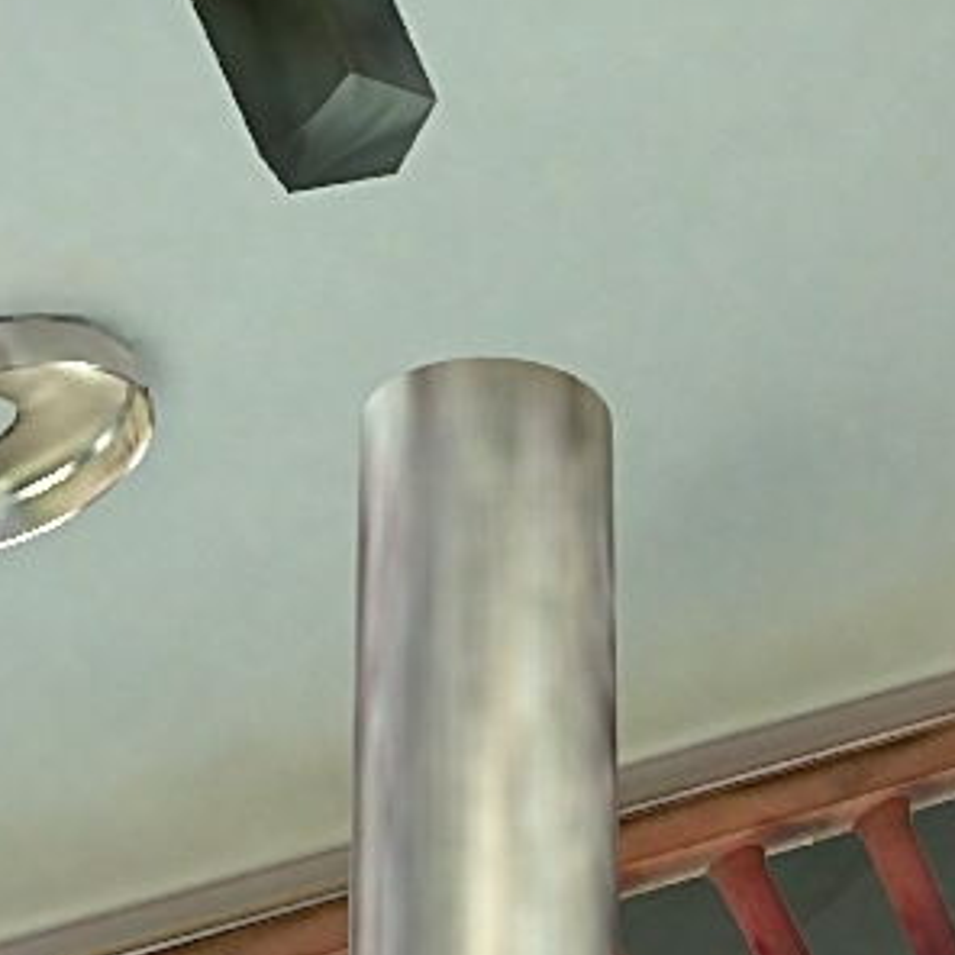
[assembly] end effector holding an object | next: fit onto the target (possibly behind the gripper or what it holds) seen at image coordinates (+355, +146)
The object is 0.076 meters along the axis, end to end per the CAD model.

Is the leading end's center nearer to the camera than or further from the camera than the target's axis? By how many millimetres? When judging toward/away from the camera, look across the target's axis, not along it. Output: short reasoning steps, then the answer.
Leading end at [485, 429], target at [355, 146]
Gap along the axis ≈ 12.7 mm
Pushed straight on, it lands at [394, 204]
Its miss has a component of 68.8 px further from the camera
Scale that way ≈ 10.47 px/mm
Offset = 68.8 / 10.47 = 6.6 mm
Answer: Further, 6.6 mm
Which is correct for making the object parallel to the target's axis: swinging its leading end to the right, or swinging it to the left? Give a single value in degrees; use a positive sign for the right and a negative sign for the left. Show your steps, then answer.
Leading end at [485, 429]
20 mm back along its center line: [484, 807]
If it were straight, that would be at [635, 798]
The difference has a component of 141.1 px to the left
At about 21.39 px/mm, that's 141.1 / 21.39 = 6.6 mm
Its tail end leans asin(6.6 / 20) = 19° that way, so its leading end points to the right
Answer: -19
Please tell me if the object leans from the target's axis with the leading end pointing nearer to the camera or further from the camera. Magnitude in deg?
Further, 11°
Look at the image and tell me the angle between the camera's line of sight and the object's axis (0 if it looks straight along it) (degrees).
58°
